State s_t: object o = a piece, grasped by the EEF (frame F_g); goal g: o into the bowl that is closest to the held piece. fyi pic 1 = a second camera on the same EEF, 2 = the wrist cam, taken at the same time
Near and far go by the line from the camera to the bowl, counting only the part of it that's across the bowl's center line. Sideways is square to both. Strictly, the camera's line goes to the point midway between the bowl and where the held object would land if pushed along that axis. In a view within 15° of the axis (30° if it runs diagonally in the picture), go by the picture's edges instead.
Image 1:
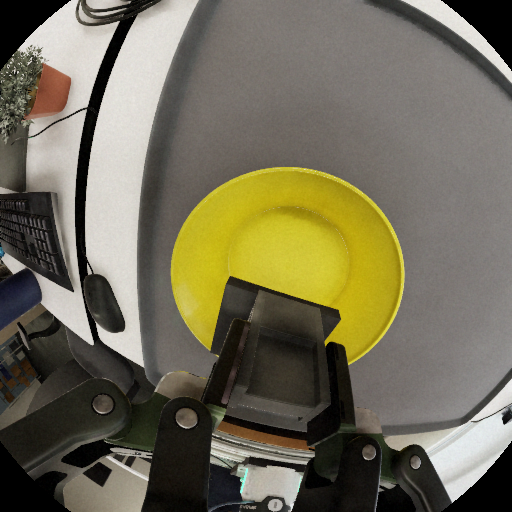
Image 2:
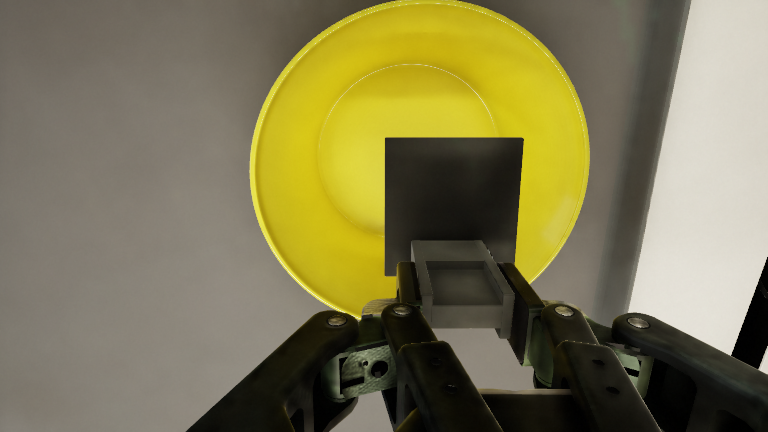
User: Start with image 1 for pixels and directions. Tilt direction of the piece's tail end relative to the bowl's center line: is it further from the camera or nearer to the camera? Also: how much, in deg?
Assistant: 4° further

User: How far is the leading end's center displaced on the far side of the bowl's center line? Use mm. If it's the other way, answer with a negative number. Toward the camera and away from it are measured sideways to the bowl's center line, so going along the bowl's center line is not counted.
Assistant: 1

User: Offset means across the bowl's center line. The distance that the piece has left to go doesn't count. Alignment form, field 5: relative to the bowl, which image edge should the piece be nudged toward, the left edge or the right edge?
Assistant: Right edge

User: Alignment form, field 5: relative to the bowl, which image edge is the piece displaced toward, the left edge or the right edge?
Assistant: Left edge

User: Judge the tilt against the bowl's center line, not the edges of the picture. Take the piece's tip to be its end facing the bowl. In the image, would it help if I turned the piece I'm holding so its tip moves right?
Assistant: Yes

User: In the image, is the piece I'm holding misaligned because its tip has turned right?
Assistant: No
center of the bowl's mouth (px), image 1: (285, 300)
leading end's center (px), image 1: (267, 334)
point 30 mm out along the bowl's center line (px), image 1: (282, 327)
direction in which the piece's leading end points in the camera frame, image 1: [0.14, -0.41, 0.90]
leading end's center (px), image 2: (450, 206)
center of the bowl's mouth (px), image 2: (422, 187)
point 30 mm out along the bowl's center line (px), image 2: (430, 207)
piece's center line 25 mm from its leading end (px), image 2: (459, 225)
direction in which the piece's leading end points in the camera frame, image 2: [-0.01, -0.31, 0.95]
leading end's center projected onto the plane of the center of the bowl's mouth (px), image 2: (436, 182)
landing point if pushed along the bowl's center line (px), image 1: (274, 300)
